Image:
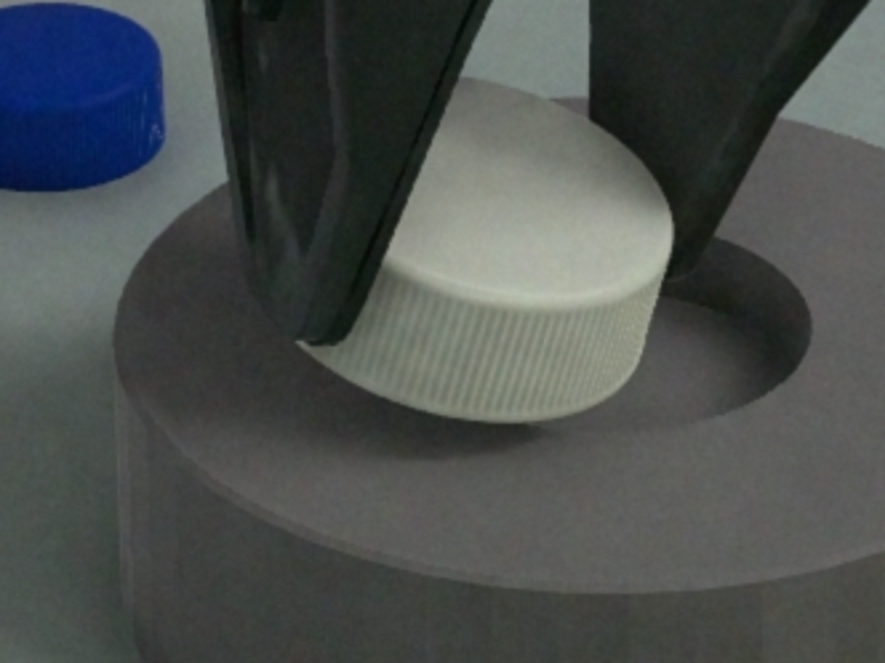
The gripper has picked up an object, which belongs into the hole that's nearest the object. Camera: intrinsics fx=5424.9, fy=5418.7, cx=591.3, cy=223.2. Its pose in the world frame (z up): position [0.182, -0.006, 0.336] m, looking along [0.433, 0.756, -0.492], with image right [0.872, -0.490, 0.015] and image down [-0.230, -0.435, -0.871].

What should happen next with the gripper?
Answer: Tilt the object's upper end 14 deg to the left and 5 deg away from the viewer, pivoting on its leading end. Move the object 16.5 mm to the right and 9.5 mm away from the viewer. Then slide it straight in.
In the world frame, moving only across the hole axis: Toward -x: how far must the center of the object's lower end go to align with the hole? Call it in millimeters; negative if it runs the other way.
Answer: -19.0
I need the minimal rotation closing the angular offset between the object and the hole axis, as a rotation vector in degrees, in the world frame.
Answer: [-11, -10, 0]
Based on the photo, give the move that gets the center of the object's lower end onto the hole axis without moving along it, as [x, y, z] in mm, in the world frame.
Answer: [19.0, 0.3, 0.0]
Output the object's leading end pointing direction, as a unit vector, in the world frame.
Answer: [-0.16, 0.19, -0.97]
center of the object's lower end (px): [449, 300]
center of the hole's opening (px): [600, 321]
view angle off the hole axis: 60 deg
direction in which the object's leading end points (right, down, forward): [-0.25, 0.80, 0.55]
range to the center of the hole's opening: 59.9 cm
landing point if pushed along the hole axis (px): [449, 364]
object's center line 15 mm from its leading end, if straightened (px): [450, 178]
